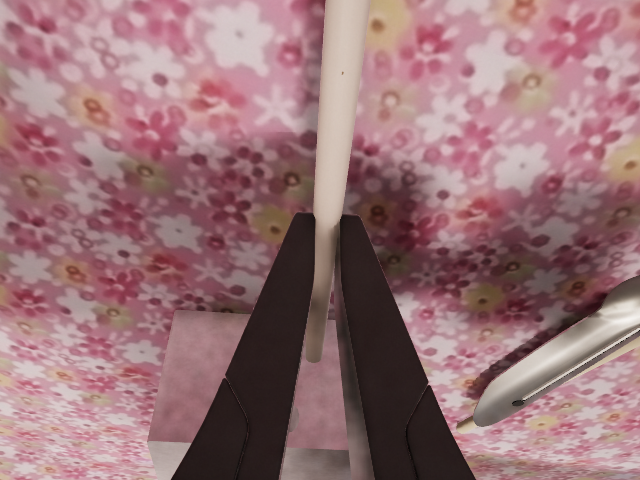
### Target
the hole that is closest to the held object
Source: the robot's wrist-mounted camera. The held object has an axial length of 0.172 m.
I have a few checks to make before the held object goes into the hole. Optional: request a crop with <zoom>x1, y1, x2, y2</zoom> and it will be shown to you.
<zoom>220, 260, 430, 470</zoom>
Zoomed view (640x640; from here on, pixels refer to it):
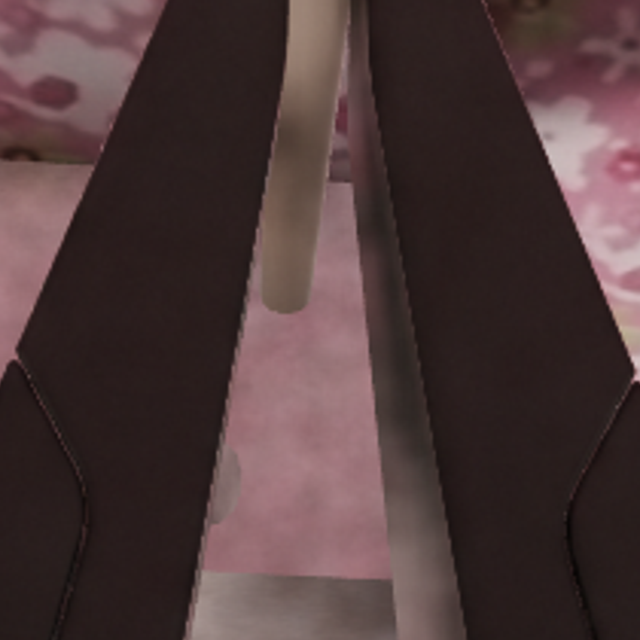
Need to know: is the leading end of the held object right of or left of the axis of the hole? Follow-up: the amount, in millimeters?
Right, 5.2 mm
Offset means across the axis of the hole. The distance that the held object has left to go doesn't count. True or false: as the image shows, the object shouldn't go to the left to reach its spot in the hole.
False
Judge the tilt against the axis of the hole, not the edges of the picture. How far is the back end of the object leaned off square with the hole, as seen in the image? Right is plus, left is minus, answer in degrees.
-3°
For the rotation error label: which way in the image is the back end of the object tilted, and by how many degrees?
Left, 3°
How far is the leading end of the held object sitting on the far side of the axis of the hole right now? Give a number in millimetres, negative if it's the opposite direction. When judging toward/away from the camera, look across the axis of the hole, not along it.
7.6
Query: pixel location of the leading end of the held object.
[284, 295]
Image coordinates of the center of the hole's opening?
[192, 479]
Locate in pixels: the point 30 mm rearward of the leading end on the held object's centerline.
[305, 83]
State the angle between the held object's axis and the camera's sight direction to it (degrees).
30 degrees
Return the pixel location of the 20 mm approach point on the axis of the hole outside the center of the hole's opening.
[207, 377]
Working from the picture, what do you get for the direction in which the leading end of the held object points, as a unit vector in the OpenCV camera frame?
[-0.06, 0.67, 0.74]
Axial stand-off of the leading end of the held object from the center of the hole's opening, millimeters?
22.4 mm
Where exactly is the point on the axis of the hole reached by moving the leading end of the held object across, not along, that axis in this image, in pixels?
[209, 363]
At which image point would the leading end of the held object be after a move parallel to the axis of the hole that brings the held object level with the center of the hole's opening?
[260, 414]
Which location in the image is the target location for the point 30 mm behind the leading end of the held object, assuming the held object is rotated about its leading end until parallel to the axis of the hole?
[327, 85]
